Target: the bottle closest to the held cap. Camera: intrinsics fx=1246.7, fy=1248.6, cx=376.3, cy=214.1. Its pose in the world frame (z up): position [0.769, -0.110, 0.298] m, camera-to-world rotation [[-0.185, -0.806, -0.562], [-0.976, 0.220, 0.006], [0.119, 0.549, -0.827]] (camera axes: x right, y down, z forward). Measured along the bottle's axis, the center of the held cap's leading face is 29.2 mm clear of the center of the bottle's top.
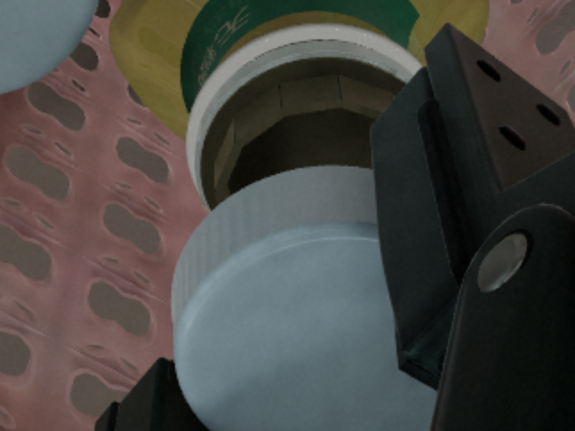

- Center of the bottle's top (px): (327, 199)
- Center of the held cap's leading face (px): (325, 294)
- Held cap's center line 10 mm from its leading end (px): (332, 344)
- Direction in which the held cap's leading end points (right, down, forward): [-0.11, -0.55, 0.83]
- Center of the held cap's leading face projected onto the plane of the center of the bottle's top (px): (308, 174)
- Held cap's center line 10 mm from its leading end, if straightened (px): (332, 344)
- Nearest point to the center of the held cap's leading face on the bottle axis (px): (346, 320)

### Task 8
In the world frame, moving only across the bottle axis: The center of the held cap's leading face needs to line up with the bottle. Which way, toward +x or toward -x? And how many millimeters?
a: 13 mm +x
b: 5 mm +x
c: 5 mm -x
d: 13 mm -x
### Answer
c

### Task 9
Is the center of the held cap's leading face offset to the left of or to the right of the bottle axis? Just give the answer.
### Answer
Left

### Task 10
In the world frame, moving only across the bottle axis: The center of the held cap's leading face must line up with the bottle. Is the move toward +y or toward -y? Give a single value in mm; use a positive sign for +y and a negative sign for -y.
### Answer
-2

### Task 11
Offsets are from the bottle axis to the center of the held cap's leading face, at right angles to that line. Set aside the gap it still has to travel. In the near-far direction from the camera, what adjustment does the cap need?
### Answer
Move it farther from the camera.

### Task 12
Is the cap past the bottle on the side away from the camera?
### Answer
No

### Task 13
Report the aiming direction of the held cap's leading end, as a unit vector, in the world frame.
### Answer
[0.00, -0.01, -1.00]

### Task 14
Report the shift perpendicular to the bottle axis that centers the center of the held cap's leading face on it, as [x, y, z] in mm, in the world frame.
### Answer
[-4.9, -1.7, 0.0]

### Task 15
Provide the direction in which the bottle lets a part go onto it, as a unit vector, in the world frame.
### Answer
[0.00, 0.00, -1.00]
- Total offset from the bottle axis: 5 mm
